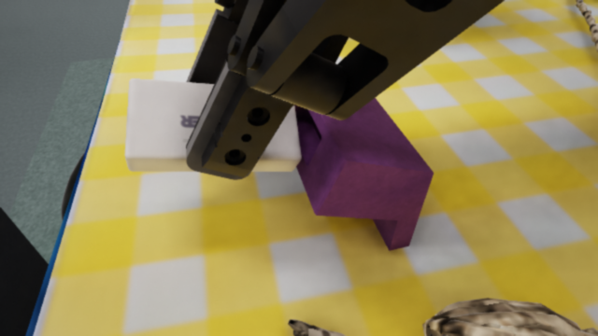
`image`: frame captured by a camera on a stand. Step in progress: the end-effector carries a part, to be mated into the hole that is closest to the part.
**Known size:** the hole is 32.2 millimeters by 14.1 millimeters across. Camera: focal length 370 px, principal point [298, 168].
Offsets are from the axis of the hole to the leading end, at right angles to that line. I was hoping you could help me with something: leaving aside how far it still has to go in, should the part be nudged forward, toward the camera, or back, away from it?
forward

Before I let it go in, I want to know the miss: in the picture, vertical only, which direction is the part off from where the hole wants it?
Down

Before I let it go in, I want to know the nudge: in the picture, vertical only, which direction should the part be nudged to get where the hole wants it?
Up

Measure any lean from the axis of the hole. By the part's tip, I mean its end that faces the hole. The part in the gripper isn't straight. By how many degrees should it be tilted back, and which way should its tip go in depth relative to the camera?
6°, tip away from the camera

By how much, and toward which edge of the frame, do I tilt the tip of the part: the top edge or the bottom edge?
7° toward the bottom edge

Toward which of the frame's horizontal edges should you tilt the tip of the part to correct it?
Toward the bottom edge
